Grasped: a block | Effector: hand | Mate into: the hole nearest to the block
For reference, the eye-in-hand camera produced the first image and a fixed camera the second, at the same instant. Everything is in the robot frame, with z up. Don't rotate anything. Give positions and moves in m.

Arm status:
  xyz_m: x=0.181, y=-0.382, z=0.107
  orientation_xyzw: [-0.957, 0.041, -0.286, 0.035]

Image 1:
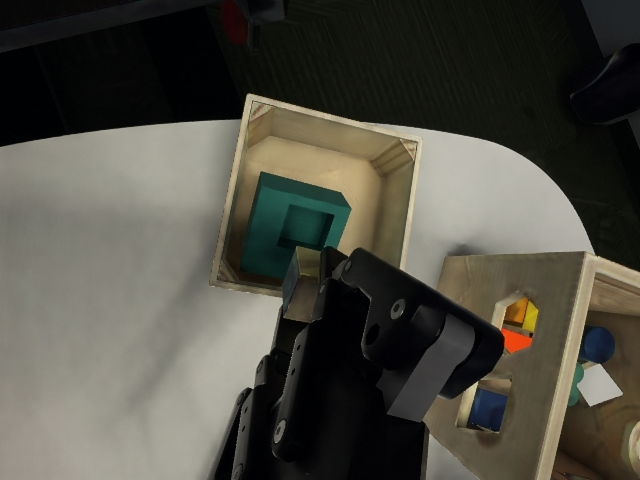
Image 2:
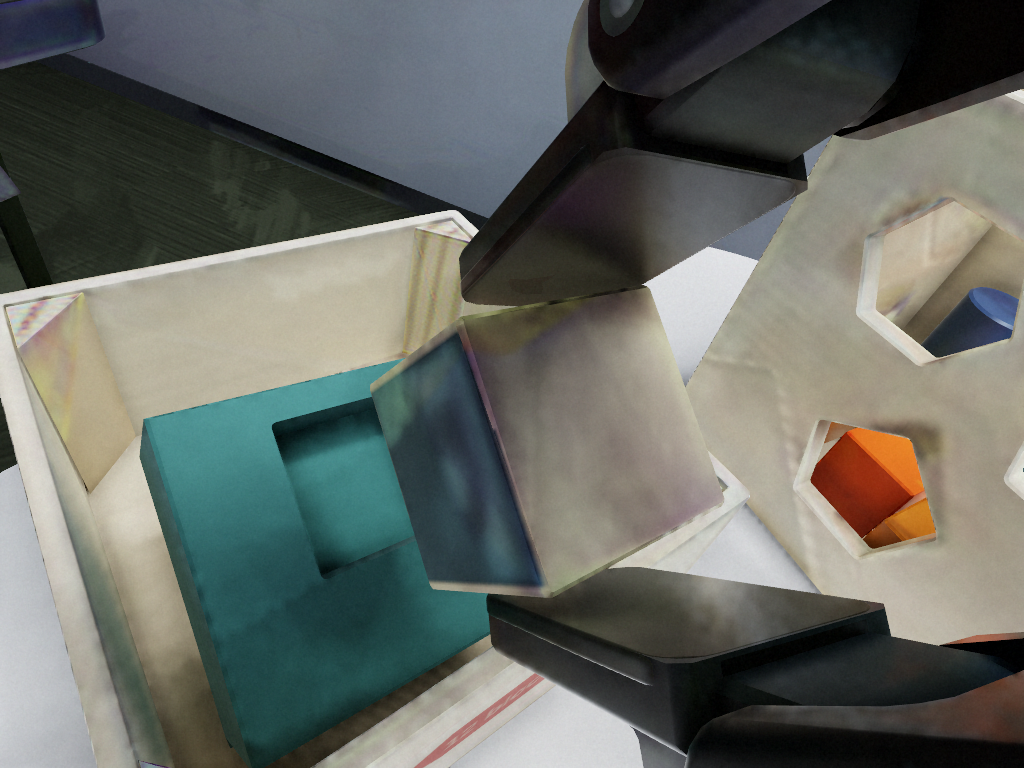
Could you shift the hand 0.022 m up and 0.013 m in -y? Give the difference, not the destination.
x=0.000, y=-0.013, z=0.022
